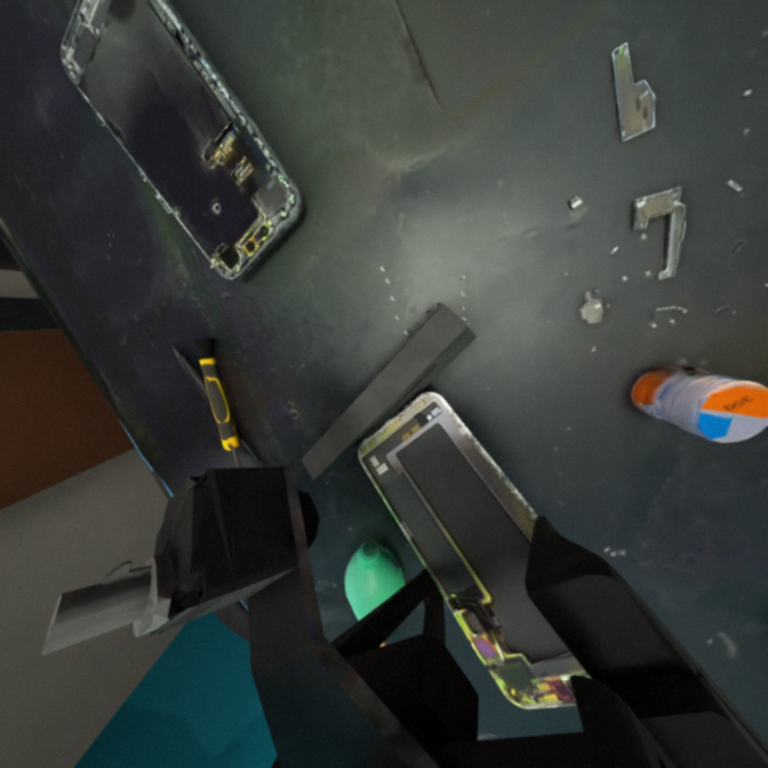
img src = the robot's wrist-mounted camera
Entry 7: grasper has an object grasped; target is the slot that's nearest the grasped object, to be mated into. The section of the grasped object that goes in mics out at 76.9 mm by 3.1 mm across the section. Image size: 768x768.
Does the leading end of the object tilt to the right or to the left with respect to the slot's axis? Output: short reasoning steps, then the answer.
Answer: Leading end at [389, 419]
50 mm back along its center line: [434, 486]
If it were straight, that would be at [438, 483]
The difference has a component of 5.3 px to the left
At about 1.64 px/mm, that's 5.3 / 1.64 = 3.2 mm
Its back end leans asin(3.2 / 50) = 4° that way, so its leading end points to the right
Final answer: right
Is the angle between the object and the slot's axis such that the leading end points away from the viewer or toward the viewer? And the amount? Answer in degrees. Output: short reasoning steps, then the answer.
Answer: If it were straight, the object would be seen about 78° from end-on
It's seen about 81° from end-on
Its back end leans 81 - 78 = 3° away from the viewer, so its leading end points toward the viewer
Final answer: toward, 3 degrees
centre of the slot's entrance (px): [392, 408]
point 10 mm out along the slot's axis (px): [401, 420]
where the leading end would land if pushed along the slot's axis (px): [387, 416]
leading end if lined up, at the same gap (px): [394, 411]
